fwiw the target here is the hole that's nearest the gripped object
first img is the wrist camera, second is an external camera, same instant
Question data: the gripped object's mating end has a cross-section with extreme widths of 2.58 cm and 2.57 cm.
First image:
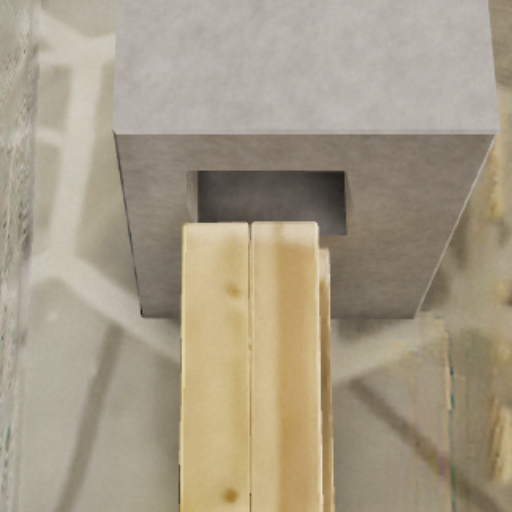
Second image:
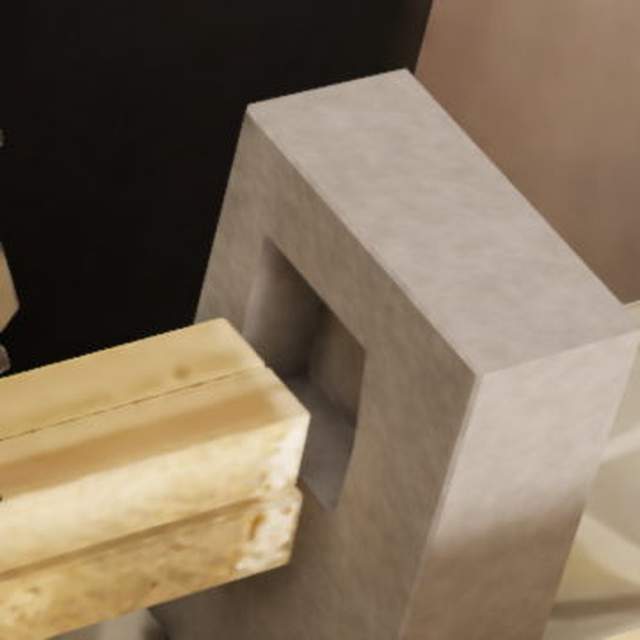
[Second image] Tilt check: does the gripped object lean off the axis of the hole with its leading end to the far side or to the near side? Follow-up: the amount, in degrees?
near side, 1°
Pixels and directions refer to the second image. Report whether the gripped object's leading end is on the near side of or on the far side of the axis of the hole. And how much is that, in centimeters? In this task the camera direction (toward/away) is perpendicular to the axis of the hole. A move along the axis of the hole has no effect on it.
far side, 1.08 cm
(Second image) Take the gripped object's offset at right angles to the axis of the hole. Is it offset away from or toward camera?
Away
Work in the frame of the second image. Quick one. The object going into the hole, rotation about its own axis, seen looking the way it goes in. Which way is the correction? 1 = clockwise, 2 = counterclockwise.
1
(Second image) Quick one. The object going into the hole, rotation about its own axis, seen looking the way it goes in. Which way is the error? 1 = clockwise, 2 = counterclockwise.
2
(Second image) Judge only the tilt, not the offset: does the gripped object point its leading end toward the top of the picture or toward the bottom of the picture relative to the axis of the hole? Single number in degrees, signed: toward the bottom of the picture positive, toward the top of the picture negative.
0
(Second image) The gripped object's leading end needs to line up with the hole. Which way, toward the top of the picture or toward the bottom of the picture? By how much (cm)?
up, 0.70 cm
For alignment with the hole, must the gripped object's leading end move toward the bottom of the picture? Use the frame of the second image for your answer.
no
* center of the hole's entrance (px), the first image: (270, 204)
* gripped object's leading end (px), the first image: (257, 245)
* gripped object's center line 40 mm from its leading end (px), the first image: (259, 467)
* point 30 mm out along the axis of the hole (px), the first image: (273, 373)
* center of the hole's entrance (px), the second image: (299, 375)
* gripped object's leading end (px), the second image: (259, 438)
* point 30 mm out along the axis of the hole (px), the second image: (117, 426)
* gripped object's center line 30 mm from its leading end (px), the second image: (76, 492)
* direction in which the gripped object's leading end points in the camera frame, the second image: [0.80, -0.22, 0.56]
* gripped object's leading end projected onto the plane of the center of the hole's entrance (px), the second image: (275, 433)
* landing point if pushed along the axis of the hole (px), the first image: (257, 231)
